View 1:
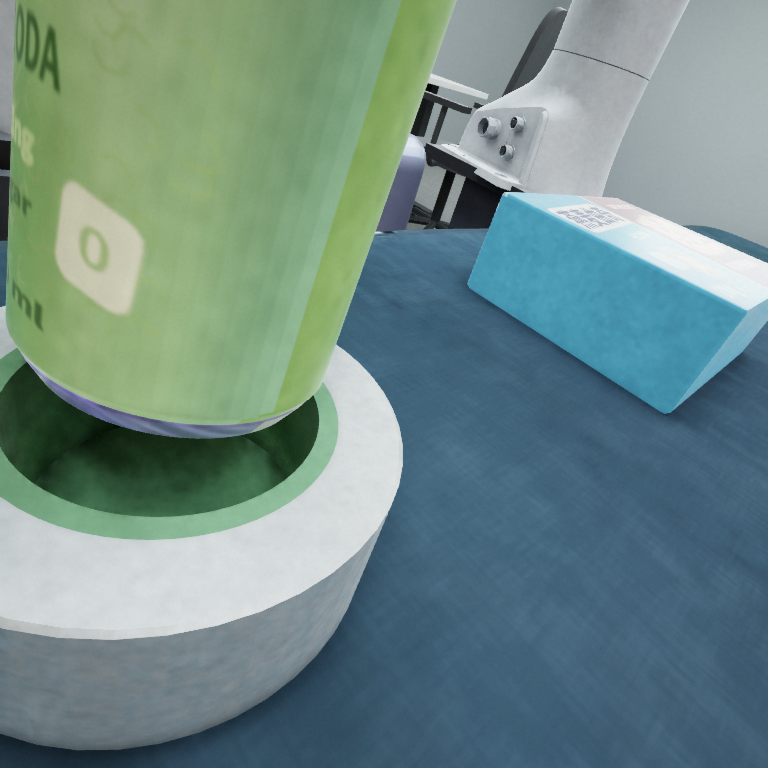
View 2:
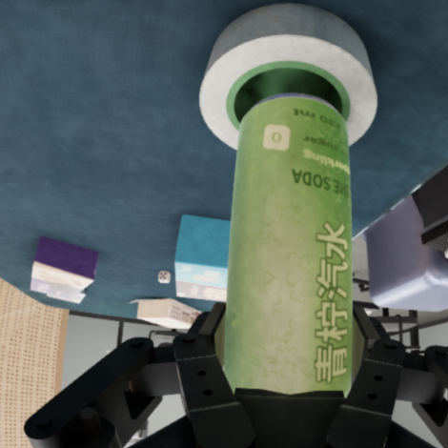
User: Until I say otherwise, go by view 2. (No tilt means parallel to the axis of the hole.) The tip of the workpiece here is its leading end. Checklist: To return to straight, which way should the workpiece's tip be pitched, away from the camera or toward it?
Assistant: The tip should be pitched 9° away from the camera.

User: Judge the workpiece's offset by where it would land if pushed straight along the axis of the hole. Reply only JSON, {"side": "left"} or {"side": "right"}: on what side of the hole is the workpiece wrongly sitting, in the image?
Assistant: {"side": "right"}

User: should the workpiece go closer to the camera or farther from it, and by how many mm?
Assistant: closer to the camera, 4 mm
